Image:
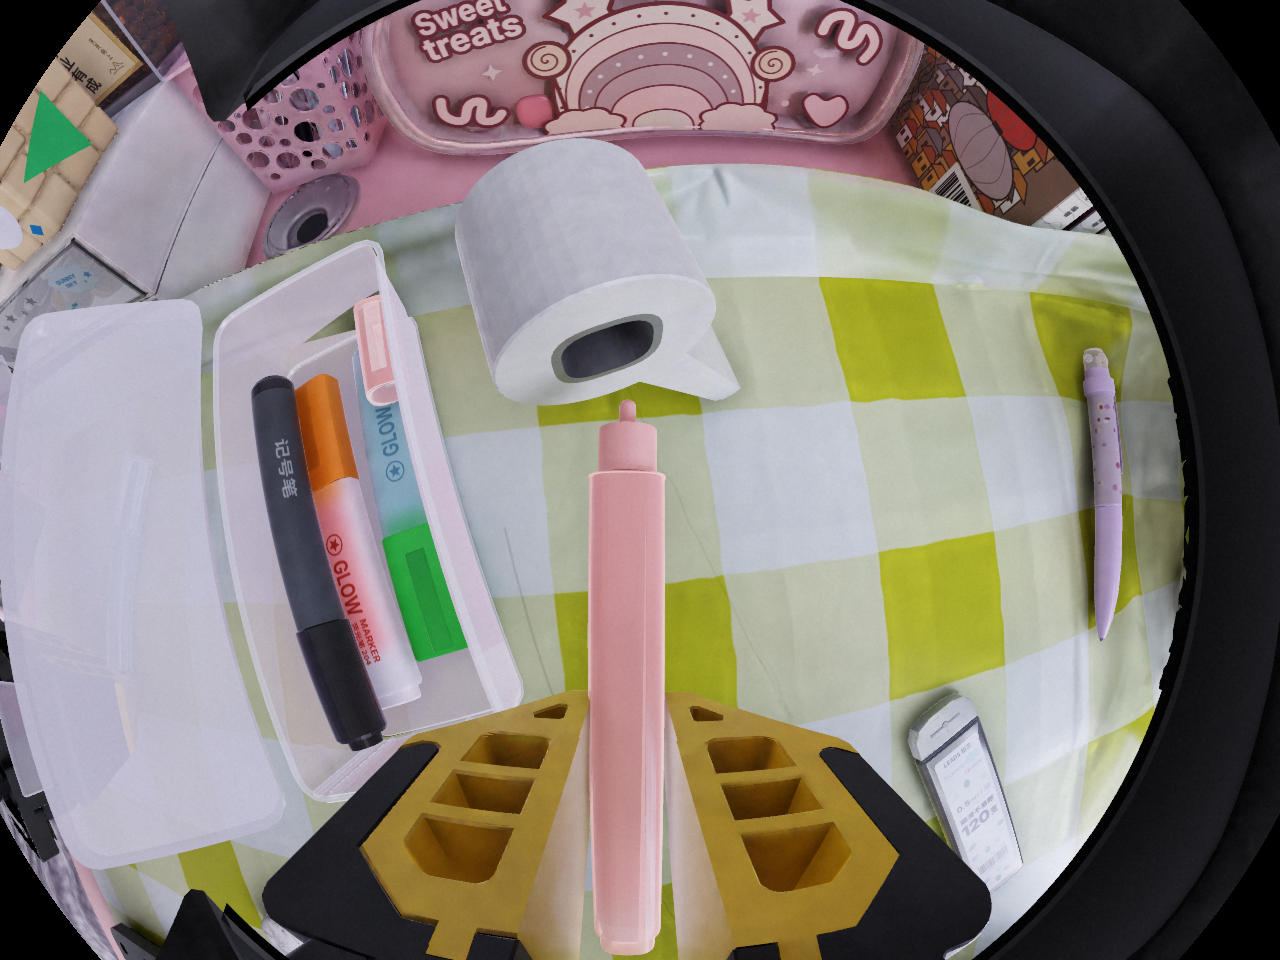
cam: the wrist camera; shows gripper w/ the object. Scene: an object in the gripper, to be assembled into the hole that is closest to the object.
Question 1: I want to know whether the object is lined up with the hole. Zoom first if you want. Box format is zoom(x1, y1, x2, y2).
zoom(410, 120, 960, 670)
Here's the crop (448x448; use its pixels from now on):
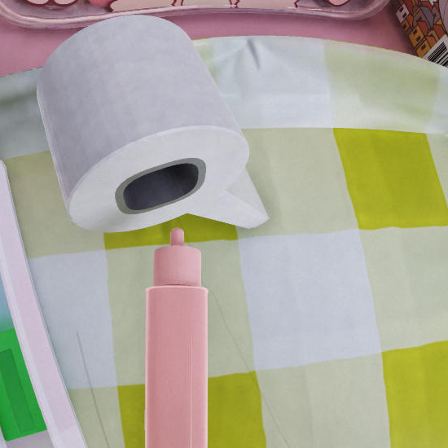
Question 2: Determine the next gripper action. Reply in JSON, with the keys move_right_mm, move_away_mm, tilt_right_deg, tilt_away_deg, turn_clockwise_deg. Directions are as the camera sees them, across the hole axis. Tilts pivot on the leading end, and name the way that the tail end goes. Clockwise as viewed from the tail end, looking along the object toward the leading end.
{"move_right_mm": 0.0, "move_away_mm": -1.0, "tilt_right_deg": 20, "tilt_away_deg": 3, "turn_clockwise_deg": 0}
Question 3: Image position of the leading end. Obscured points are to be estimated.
(177, 228)
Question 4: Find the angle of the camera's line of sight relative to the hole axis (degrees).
65
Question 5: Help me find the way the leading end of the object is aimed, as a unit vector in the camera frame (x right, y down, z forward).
[0.00, -0.98, 0.20]
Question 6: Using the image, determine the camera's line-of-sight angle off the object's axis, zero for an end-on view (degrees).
69
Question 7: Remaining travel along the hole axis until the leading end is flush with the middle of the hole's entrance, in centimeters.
1.1 cm
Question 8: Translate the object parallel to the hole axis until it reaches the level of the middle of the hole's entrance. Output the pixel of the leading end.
(162, 189)
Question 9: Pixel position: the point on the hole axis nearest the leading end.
(176, 226)
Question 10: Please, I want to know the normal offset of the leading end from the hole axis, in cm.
0.1
